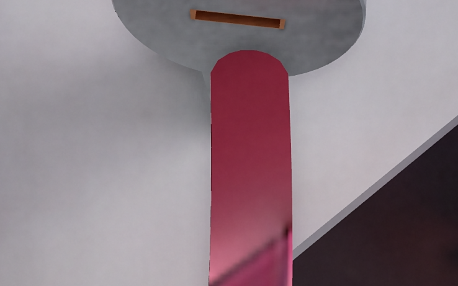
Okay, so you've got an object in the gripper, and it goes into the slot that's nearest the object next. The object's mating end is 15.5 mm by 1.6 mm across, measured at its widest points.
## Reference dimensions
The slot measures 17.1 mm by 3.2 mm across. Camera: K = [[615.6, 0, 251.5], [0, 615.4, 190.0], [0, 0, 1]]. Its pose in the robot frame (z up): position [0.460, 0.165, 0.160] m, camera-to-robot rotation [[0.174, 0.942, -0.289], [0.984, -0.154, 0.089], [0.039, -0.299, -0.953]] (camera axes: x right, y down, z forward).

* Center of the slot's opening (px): (237, 19)
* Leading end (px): (251, 51)
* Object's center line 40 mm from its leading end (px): (244, 256)
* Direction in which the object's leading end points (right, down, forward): [0.03, -0.98, 0.21]
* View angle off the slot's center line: 57 degrees
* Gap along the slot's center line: 7.1 mm
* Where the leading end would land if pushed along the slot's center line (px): (255, 20)

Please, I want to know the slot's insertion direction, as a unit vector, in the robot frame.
[-0.96, 0.27, 0.00]

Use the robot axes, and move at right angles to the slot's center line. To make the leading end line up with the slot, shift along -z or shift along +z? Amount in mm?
-z, 0.2 mm

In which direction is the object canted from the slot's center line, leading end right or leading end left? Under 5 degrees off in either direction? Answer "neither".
neither

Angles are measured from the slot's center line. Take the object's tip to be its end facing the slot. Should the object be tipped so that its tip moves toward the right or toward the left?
Its tip should move toward the right.

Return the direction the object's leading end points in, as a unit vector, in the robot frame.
[-0.97, 0.20, 0.10]

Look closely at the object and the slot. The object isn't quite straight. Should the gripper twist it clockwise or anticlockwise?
anticlockwise

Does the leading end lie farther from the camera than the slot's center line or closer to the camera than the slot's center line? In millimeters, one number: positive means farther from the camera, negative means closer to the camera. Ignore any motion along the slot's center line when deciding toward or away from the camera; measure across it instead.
-0.3

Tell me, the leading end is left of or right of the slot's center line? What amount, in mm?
Right, 3.5 mm

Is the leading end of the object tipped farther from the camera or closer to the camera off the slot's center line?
Closer
